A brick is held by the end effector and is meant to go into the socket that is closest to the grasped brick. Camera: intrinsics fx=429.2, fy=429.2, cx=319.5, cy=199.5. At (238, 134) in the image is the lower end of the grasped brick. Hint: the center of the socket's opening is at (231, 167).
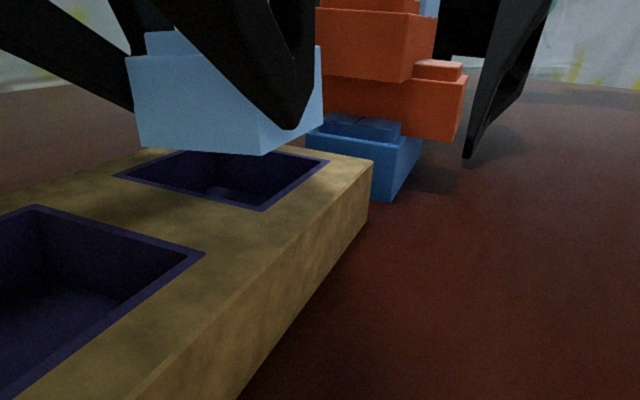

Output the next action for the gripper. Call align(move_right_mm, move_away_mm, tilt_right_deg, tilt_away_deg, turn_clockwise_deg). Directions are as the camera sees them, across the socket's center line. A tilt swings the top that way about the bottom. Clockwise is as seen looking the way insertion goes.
align(-1.8, 0.5, 6, -3, -1)
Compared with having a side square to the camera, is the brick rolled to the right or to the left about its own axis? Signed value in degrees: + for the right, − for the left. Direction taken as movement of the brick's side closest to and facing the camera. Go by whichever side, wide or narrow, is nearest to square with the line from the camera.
-35
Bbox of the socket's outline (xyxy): [123, 140, 322, 206]
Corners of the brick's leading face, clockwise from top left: (140, 146), (222, 119), (324, 123), (262, 156)
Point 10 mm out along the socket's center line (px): (230, 128)
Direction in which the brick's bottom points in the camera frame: [0.04, 0.93, 0.37]
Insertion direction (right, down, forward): [-0.07, 0.92, 0.39]
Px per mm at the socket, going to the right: 4.1
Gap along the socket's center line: 8.6 mm
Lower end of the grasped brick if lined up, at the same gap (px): (230, 133)
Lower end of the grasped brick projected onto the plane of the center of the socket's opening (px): (238, 168)
